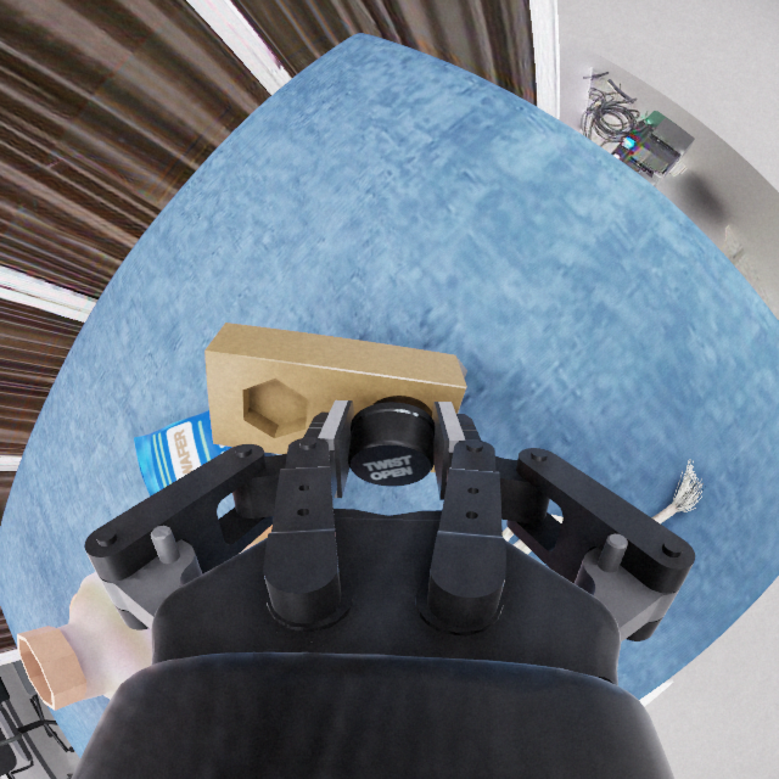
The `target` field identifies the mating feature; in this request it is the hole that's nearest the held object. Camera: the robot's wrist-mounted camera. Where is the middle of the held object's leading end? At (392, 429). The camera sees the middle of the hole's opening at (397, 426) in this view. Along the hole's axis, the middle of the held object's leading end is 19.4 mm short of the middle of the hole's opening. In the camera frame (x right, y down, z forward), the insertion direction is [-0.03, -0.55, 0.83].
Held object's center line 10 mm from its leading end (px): (392, 451)
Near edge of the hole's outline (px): (395, 395)
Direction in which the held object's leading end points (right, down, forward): [0.03, -0.74, 0.67]
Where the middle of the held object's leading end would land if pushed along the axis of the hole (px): (391, 400)
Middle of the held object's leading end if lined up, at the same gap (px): (400, 456)

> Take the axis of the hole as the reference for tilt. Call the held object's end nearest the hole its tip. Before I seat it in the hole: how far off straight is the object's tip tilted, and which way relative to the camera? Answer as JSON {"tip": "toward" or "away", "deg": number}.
{"tip": "toward", "deg": 14}

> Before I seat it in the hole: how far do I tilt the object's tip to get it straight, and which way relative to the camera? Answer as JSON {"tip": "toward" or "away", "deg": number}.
{"tip": "away", "deg": 14}

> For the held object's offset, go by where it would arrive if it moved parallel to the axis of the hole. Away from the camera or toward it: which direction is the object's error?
Toward the camera.

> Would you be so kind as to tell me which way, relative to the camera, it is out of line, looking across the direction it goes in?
Toward the camera

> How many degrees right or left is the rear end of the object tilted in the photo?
4° left.

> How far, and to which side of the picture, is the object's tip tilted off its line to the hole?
4° to the right

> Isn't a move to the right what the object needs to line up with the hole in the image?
Yes
